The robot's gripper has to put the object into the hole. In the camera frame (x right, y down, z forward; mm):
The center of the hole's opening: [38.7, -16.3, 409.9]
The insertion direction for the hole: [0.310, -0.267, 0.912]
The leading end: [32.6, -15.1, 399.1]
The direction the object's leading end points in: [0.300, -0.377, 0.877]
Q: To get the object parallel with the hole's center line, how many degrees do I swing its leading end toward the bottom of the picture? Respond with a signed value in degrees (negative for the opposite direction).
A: 6.6
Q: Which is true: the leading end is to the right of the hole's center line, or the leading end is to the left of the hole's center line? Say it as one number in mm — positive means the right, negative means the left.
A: -2.5
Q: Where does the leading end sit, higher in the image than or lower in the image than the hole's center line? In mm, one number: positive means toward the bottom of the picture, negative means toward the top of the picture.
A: -2.0
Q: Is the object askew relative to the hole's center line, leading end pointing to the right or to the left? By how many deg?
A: 0.5° left
